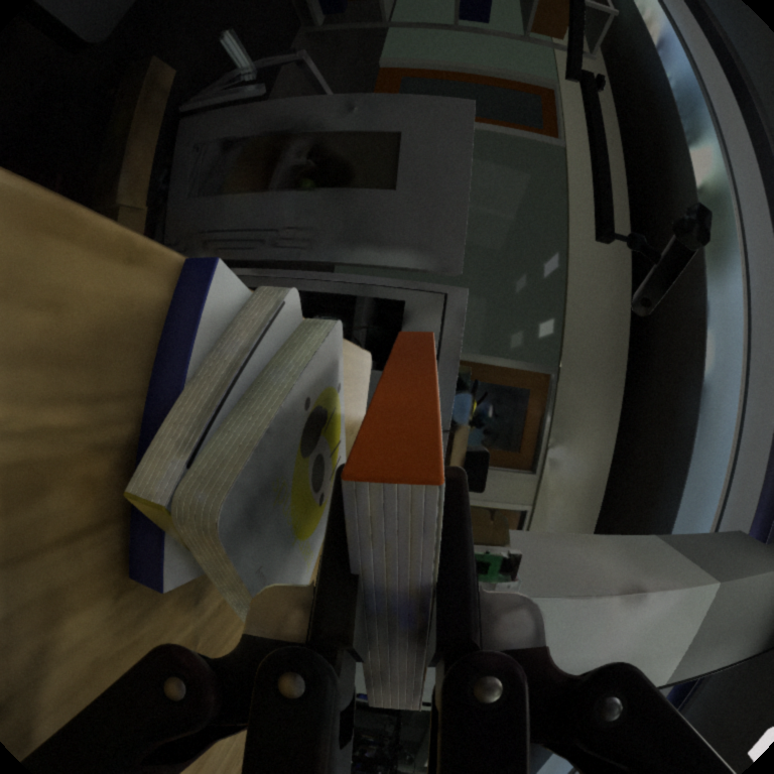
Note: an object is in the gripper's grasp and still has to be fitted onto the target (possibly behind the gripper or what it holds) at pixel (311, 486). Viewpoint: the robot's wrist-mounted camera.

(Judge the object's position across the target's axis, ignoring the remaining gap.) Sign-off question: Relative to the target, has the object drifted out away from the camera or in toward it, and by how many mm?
In toward the camera, 14.2 mm
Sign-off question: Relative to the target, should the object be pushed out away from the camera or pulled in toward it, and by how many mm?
Out away from the camera, 14.2 mm
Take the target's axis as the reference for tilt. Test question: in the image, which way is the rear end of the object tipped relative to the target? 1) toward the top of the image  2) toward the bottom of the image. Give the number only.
1
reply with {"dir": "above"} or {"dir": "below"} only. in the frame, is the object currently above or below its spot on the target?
{"dir": "below"}
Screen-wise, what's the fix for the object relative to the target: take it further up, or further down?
Take it further up on the screen.
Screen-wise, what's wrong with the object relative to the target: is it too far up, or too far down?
It's too far down on the screen.
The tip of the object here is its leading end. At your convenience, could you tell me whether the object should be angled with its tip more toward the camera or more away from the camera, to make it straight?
Toward
